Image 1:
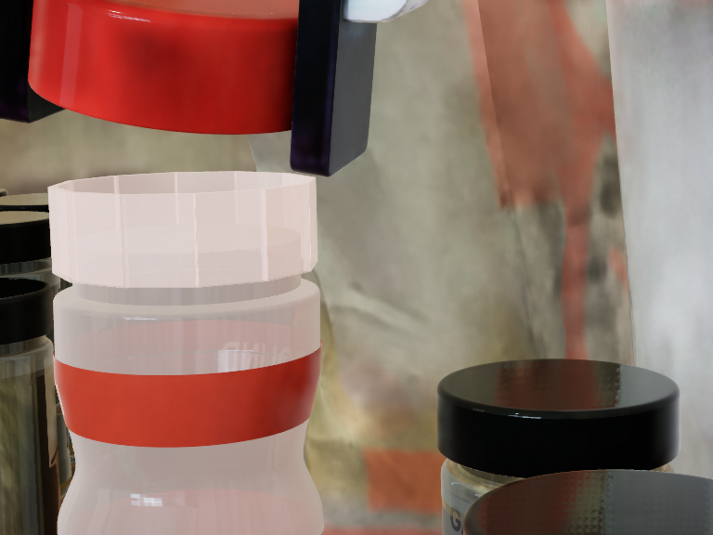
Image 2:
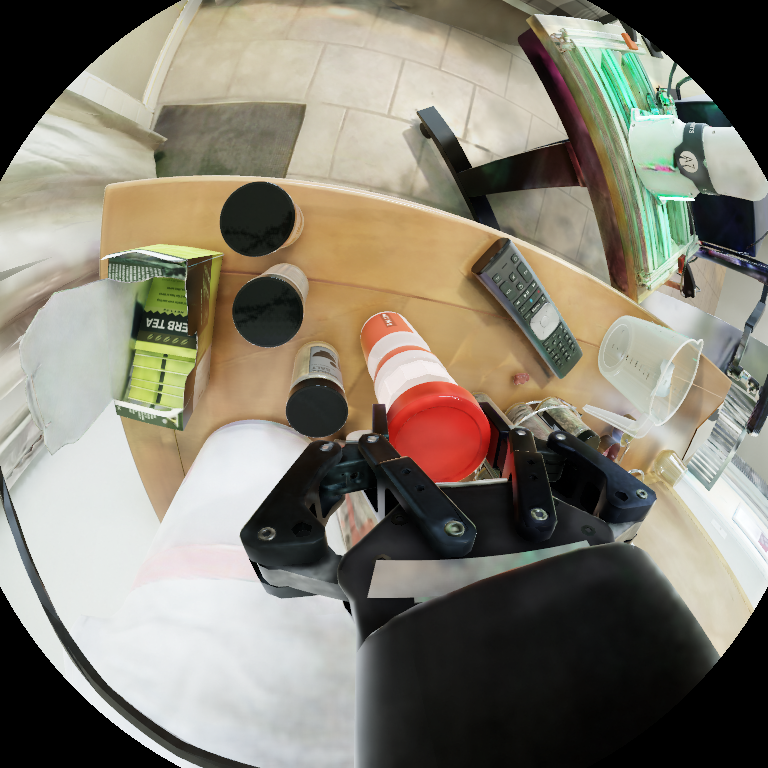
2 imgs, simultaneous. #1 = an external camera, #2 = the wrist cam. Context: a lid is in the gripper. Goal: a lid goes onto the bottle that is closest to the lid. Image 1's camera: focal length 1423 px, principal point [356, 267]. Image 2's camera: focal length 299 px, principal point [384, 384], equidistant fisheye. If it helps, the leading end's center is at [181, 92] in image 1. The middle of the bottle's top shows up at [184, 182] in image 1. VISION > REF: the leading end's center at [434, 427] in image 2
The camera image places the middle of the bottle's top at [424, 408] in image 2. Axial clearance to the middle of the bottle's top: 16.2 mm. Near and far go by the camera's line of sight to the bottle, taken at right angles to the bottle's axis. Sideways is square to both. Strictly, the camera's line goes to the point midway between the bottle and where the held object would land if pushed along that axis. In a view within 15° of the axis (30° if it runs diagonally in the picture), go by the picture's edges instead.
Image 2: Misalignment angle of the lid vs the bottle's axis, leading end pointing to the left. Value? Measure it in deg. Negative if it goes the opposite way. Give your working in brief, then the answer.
Leading end at [434, 427]
10 mm back along its center line: [436, 436]
If it were straight, that would be at [440, 439]
The difference has a component of 2.1 px to the left
At about 1.93 px/mm, that's 2.1 / 1.93 = 1.1 mm
Its rear end leans asin(1.1 / 10) = 6° that way, so its leading end points to the right
So: -6
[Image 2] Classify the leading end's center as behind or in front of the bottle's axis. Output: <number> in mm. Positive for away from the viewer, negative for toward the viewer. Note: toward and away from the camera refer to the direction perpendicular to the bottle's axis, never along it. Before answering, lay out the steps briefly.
Image 2: leading end at [434, 427], bottle at [424, 408]
Image 1: leading end at [181, 92], bottle at [184, 182]
Let g be the gap along the axis, d the offset away from image 2's camera, and s the offset to the right in image 2
s ≈ -0.3 mm
In image 2 it looks 11.6 mm out along the axis: 0.62 g + 0.78 d = 11.6
In image 1 it looks 16.3 mm out along the axis: 1.0 g + 0.08 d = 16.3
Solving: g = 16.1 mm, d = 2.0 mm
So: +2.0
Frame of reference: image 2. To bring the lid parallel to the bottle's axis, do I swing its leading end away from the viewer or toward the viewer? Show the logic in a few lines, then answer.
Leading end at [434, 427]
10 mm back along its center line: [436, 436]
If it were straight, that would be at [440, 439]
The difference has a component of 3.1 px toward the viewer
At about 1.36 px/mm, that's 3.1 / 1.36 = 2.3 mm
Its rear end leans asin(2.3 / 10) = 13° that way, so its leading end points away from the viewer
So: Toward
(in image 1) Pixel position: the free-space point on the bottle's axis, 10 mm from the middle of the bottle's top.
[182, 126]
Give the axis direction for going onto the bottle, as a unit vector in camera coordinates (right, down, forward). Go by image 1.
[0.02, 0.99, 0.15]
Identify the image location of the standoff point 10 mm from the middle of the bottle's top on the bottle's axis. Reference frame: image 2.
[429, 418]
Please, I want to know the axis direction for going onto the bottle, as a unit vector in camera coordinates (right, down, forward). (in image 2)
[-0.19, -0.48, 0.86]
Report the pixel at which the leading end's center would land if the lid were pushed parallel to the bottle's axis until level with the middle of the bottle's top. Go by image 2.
[425, 411]
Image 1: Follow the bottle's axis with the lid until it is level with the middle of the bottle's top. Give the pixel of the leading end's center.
[185, 181]
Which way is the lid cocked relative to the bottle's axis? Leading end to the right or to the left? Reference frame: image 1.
Left
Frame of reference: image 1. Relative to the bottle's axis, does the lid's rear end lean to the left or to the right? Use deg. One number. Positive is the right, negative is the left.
+7
